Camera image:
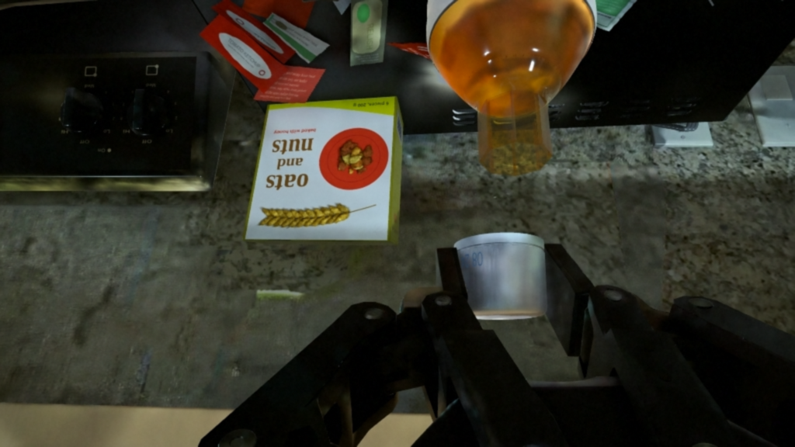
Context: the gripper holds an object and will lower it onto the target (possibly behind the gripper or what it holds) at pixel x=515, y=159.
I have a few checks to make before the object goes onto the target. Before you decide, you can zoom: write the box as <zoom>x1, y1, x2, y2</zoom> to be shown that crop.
<zoom>390, 130, 650, 390</zoom>
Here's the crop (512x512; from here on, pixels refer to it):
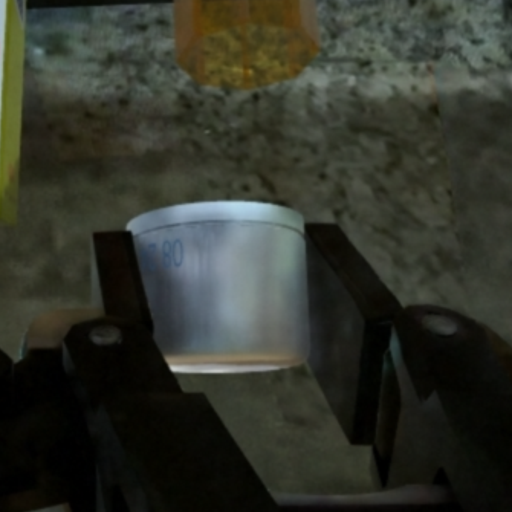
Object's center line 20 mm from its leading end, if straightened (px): (220, 336)
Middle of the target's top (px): (246, 57)
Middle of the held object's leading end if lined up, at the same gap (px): (259, 210)
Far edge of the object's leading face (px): (216, 245)
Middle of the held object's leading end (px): (213, 225)
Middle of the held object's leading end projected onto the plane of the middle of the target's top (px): (204, 76)
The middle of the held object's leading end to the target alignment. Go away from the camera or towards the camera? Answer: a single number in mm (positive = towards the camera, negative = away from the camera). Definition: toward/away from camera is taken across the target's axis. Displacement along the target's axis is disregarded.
5.7
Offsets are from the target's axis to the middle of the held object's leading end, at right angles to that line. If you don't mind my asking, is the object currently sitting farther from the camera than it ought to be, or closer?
farther
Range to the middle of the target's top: 17.6 cm
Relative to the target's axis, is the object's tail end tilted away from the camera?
Yes
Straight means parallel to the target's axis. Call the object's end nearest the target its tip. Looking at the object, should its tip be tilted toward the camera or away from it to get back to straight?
away
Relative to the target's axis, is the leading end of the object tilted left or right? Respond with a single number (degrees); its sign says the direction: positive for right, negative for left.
1
